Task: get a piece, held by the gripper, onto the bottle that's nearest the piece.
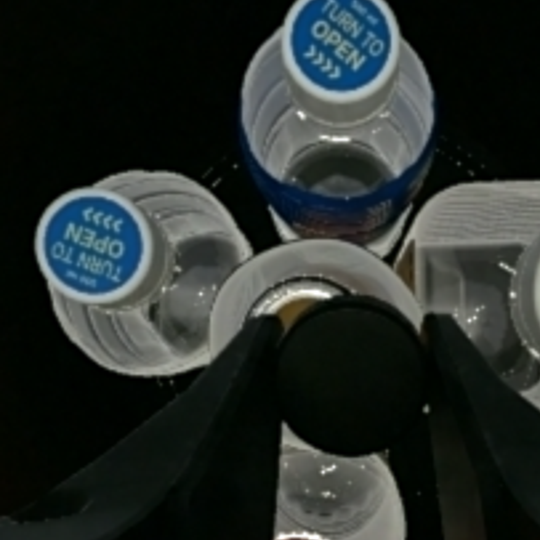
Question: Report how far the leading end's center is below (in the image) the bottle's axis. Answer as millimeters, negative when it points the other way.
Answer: 5
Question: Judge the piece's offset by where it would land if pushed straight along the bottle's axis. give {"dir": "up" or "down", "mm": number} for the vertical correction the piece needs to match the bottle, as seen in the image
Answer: {"dir": "up", "mm": 5}
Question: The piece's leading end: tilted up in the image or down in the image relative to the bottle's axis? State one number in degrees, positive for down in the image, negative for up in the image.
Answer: -11
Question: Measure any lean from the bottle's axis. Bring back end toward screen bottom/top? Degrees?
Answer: Toward screen top, 11°
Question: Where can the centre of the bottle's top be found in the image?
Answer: (303, 344)
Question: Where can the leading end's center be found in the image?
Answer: (351, 369)
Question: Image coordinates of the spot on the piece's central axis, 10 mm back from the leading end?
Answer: (350, 381)
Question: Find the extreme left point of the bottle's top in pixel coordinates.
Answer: (243, 344)
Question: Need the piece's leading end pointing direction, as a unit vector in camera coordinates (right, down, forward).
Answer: [0.02, -0.26, 0.96]
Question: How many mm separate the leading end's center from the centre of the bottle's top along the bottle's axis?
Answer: Hard to tell when looking along the axis: roughly 3 to 19 mm. A look from the side would help.
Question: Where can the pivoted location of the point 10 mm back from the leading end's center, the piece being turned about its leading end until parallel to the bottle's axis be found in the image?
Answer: (351, 371)
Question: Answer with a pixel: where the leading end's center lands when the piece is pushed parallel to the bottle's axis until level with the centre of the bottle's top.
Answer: (352, 367)
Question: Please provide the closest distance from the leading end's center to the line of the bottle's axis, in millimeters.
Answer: 11 mm
